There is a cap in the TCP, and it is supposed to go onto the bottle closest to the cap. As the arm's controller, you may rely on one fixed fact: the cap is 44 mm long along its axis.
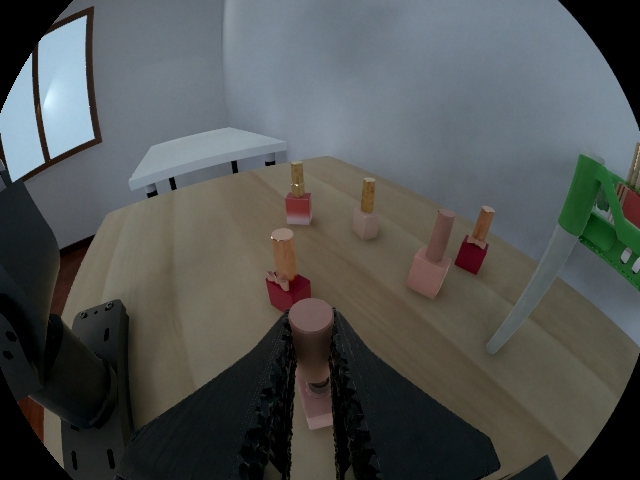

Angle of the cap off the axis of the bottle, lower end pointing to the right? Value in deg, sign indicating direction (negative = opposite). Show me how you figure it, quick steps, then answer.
Lower end at [313, 367]
30 mm back along its center line: [312, 335]
If it were straight, that would be at [311, 334]
The difference has a component of 0.3 px to the right
At about 2.64 px/mm, that's 0.3 / 2.64 = 0.1 mm
Its top leans asin(0.1 / 30) = 0° that way
Answer: 0
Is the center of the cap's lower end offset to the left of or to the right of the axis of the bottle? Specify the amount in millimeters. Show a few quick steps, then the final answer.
Lower end at [313, 367], bottle at [319, 379]
Gap along the axis ≈ 6.0 mm
Pushed straight on, it lands at [314, 371]
Its miss has a component of 4.9 px to the left
Scale that way ≈ 2.03 px/mm
Offset = 4.9 / 2.03 = 2.4 mm
Answer: left, 2.4 mm
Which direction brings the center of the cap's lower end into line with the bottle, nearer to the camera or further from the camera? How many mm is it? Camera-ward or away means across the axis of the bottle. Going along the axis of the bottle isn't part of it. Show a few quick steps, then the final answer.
Lower end at [313, 367], bottle at [319, 379]
Gap along the axis ≈ 6.0 mm
Pushed straight on, it lands at [314, 371]
Its miss has a component of 7.4 px further from the camera
Scale that way ≈ 1.77 px/mm
Offset = 7.4 / 1.77 = 4.2 mm
Answer: nearer, 4.2 mm
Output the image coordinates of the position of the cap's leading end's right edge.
[331, 366]
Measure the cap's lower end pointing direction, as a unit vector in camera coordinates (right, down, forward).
[0.00, 0.82, 0.58]
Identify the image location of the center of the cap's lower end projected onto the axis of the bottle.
[319, 374]
